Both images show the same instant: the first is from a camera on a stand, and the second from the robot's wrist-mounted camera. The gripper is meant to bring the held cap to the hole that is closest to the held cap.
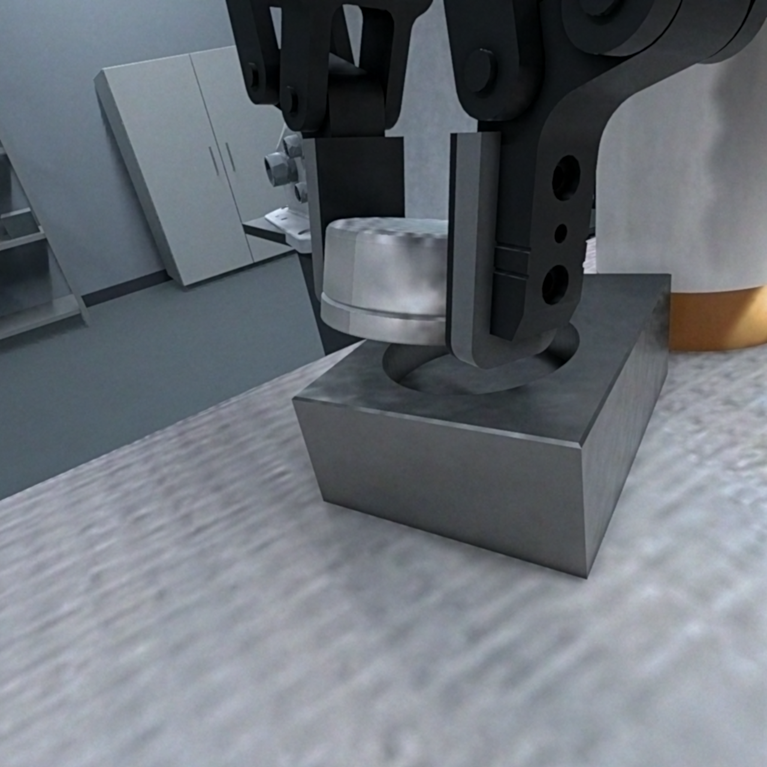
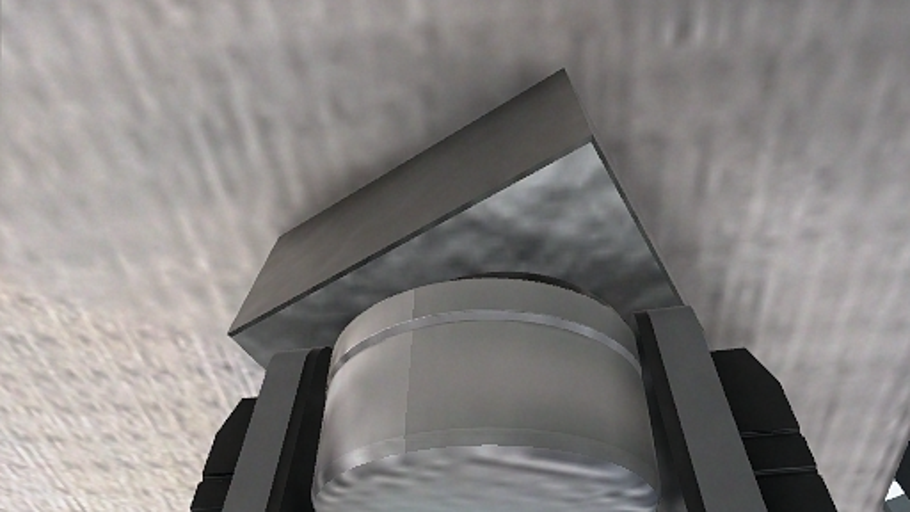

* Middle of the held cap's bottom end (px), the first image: x=418, y=318
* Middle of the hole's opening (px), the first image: x=477, y=345
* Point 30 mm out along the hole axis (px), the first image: x=460, y=217
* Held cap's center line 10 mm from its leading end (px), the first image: x=421, y=270
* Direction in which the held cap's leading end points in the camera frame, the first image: [-0.04, 0.94, 0.34]
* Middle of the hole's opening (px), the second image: x=503, y=383
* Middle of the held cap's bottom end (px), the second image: x=484, y=372
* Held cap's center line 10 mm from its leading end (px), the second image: x=486, y=443
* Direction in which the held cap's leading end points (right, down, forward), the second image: [0.00, -0.75, 0.66]
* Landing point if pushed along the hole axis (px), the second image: x=483, y=311
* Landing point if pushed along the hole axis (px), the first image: x=427, y=373
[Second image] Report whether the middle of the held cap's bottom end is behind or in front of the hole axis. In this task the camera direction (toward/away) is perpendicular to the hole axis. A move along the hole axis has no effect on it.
In front
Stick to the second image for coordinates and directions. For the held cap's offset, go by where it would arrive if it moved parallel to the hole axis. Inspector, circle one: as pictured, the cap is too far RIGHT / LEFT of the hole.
Left
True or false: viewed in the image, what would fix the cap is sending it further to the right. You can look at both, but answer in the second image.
True
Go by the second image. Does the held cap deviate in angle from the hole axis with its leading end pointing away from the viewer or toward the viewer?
Toward
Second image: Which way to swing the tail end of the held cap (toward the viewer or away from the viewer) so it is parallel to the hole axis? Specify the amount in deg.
Toward, 15.6°
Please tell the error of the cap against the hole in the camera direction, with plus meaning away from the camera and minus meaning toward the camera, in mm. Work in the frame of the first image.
-10.2 mm
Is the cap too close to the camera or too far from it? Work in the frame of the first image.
Too close
